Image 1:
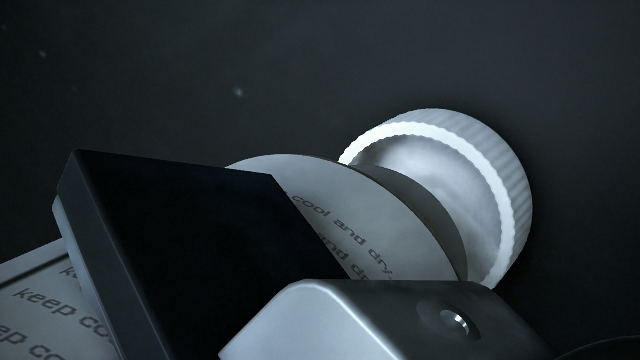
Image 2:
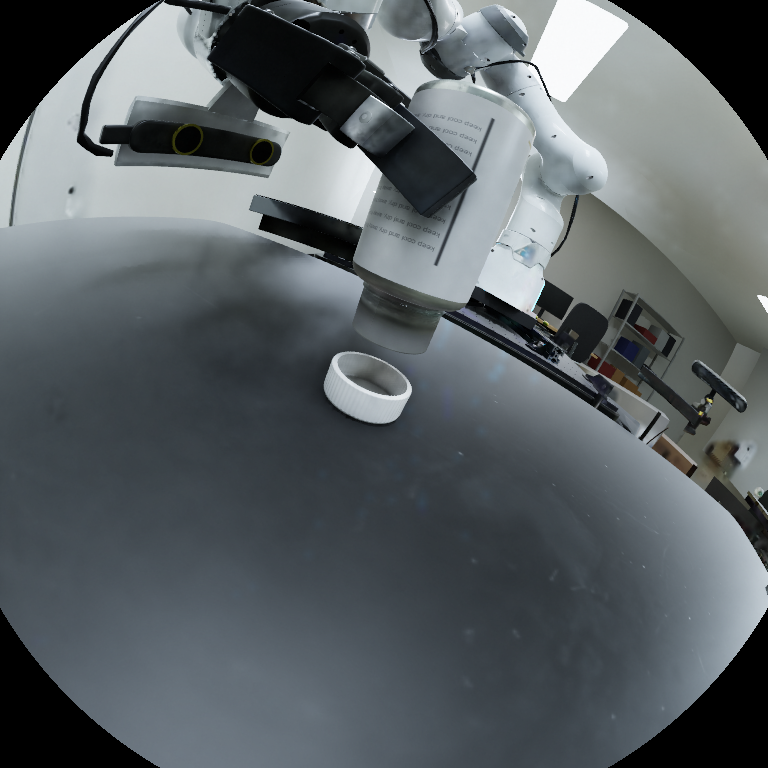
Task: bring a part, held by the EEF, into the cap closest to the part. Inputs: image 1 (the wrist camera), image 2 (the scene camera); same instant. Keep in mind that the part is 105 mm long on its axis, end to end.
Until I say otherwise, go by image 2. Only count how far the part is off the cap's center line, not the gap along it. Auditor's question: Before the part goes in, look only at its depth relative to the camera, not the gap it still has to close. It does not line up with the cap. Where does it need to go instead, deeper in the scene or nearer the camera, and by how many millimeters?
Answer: Nearer the camera, 0.7 mm
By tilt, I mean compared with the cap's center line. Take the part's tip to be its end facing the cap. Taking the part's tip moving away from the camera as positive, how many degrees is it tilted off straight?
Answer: 3.1°
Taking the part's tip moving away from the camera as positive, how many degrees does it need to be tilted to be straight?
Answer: -3.1°
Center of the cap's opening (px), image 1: [414, 220]
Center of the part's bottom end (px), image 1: [369, 261]
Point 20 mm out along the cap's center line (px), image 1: [370, 256]
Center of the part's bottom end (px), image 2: [390, 334]
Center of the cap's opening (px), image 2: [373, 373]
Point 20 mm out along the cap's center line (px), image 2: [390, 335]
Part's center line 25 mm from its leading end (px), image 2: [410, 281]
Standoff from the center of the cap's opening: 20.4 mm
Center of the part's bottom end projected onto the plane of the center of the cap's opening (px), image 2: [373, 372]
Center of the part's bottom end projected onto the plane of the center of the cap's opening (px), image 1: [414, 223]
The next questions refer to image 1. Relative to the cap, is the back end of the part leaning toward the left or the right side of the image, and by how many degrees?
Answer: Toward the right side, 3.9 degrees
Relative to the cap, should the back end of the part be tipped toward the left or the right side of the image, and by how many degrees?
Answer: Toward the left side, 3.9 degrees
